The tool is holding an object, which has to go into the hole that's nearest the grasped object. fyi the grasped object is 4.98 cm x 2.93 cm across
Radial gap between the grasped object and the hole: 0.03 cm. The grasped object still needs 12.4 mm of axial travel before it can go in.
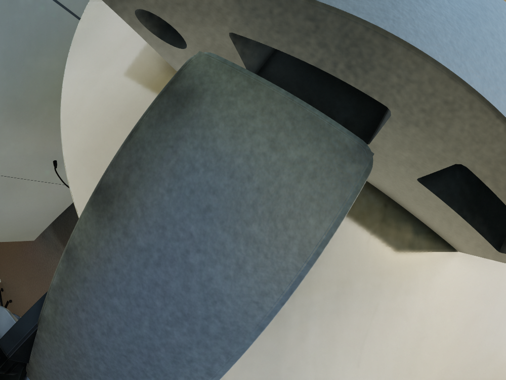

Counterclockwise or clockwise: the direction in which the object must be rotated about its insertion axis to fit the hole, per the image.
counterclockwise
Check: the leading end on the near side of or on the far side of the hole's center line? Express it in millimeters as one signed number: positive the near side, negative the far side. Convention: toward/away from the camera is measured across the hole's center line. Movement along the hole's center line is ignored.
+6
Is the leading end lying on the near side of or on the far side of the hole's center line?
near side
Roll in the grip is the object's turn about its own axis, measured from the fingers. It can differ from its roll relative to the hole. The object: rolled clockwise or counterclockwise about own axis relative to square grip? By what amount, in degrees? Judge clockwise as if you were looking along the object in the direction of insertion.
clockwise, 0.2 degrees
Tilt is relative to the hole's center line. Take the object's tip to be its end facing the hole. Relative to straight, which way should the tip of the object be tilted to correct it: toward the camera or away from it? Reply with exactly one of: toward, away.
toward
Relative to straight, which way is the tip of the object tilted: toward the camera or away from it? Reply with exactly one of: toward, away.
away
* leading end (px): (284, 114)
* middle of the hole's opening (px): (305, 88)
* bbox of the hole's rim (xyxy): [226, 30, 394, 145]
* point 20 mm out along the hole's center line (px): (269, 141)
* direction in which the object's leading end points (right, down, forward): [0.57, -0.82, 0.07]
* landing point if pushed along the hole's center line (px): (308, 80)
